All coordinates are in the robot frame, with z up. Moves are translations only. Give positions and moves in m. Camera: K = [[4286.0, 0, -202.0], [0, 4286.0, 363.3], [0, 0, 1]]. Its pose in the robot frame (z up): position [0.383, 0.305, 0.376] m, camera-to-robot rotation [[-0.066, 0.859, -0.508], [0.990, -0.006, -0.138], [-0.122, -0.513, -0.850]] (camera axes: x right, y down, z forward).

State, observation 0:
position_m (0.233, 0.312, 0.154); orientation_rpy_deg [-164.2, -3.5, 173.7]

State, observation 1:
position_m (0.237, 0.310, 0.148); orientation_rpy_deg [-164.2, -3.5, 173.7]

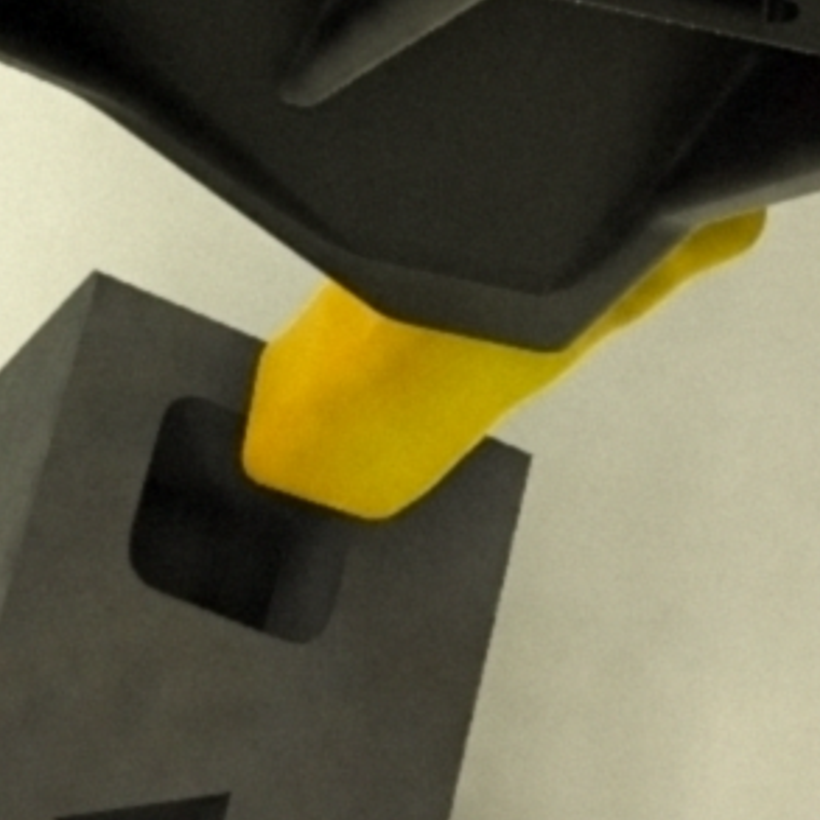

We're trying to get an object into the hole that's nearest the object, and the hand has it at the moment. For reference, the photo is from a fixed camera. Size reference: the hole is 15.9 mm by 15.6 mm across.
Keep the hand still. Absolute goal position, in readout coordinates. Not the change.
(0.237, 0.310, 0.148)
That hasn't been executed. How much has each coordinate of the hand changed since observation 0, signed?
(0.004, -0.002, -0.006)
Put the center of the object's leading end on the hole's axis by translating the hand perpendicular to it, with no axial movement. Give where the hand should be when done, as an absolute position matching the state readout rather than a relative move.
(0.241, 0.308, 0.148)
